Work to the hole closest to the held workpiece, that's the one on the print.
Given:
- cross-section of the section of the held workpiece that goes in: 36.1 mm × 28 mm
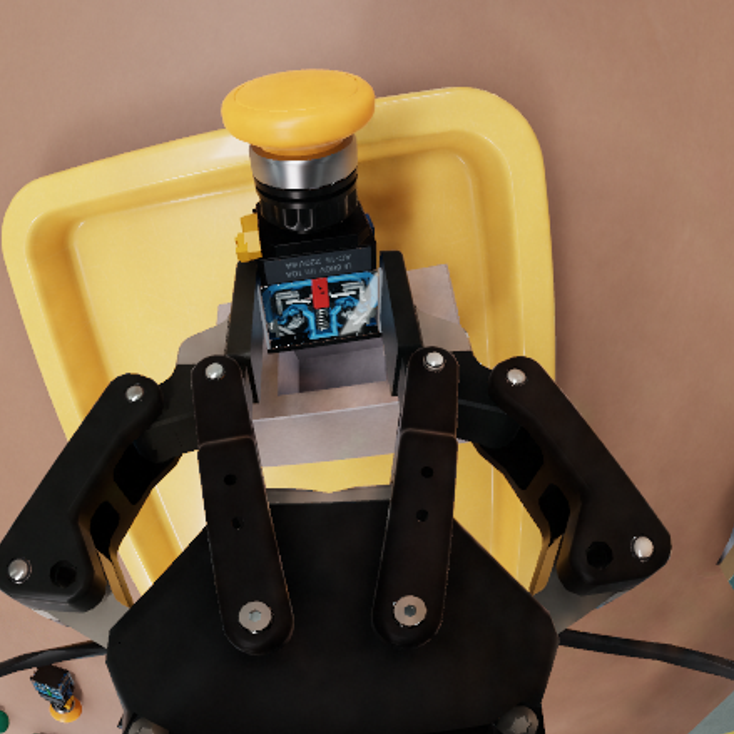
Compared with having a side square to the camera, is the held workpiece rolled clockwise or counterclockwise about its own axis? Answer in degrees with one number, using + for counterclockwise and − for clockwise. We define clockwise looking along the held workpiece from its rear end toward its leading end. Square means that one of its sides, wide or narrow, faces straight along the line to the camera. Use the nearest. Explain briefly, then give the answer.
Across its leading end, its midline runs from (265, 323) to (373, 308)
Square to the camera, that would run from (265, 321) to (373, 310)
So it's rolled about 4° counterclockwise
Answer: 4

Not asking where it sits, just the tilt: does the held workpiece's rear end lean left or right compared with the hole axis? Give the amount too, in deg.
13° right

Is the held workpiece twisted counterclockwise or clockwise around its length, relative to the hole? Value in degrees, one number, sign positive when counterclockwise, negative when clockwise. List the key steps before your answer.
Across its leading end, its midline runs from (265, 323) to (373, 308)
Matched to the hole, that would run from (265, 318) to (374, 313)
So it's rolled about 8° counterclockwise
Answer: 8

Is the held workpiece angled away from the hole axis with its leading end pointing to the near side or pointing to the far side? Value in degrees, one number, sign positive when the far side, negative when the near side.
-8

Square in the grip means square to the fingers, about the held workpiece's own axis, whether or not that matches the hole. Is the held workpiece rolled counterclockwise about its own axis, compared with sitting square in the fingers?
yes

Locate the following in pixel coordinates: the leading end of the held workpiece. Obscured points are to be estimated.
(319, 316)

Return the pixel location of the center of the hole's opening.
(329, 351)

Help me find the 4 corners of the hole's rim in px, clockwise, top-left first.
(279, 324), (378, 308), (386, 380), (277, 395)

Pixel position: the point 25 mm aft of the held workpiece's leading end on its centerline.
(313, 255)

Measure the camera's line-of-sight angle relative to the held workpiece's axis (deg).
47

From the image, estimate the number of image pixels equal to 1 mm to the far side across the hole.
2.3

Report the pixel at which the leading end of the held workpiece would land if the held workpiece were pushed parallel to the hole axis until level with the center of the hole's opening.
(334, 350)

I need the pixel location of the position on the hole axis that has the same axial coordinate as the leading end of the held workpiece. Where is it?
(314, 317)

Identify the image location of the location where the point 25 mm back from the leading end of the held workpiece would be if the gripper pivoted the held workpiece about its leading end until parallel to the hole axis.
(298, 268)
